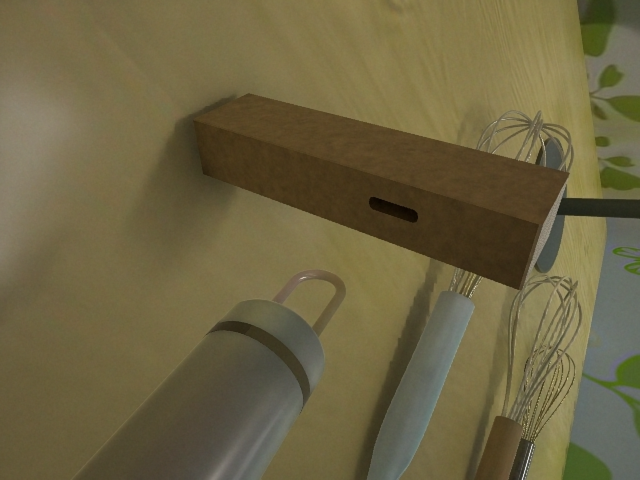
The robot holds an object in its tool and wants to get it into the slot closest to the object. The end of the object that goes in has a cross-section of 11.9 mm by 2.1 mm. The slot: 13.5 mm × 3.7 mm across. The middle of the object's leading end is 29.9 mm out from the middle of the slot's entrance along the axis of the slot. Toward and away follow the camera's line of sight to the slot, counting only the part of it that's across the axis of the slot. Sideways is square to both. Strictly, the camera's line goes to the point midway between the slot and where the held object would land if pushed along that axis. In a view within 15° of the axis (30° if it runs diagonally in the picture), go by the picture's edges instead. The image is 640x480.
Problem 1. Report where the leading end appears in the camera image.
[328, 272]
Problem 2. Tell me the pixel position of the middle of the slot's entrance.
[392, 209]
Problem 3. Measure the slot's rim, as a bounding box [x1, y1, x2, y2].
[368, 196, 418, 222]
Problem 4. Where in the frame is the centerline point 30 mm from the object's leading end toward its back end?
[247, 379]
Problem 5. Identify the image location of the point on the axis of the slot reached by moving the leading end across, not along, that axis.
[325, 277]
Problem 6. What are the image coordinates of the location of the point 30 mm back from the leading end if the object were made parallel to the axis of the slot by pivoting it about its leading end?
[226, 375]
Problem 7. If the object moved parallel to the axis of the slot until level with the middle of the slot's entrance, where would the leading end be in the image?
[395, 204]
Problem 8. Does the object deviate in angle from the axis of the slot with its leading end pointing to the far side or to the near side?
far side
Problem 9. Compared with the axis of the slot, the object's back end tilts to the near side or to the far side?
near side
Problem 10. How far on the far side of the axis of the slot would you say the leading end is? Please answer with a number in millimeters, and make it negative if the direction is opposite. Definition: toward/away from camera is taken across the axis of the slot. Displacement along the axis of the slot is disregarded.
-1.7
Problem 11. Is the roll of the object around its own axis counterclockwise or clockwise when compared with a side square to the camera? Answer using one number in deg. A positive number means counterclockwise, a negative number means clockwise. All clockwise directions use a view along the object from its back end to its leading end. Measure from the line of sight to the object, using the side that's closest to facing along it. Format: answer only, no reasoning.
26.9
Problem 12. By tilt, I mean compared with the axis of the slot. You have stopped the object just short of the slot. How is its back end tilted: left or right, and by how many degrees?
Right, 5.3°
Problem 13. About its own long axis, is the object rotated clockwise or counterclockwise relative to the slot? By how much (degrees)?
clockwise, 0.3 degrees
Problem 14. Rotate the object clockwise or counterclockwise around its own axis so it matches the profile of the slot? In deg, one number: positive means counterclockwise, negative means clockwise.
0.3
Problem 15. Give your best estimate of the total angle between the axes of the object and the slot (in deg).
9.1 degrees
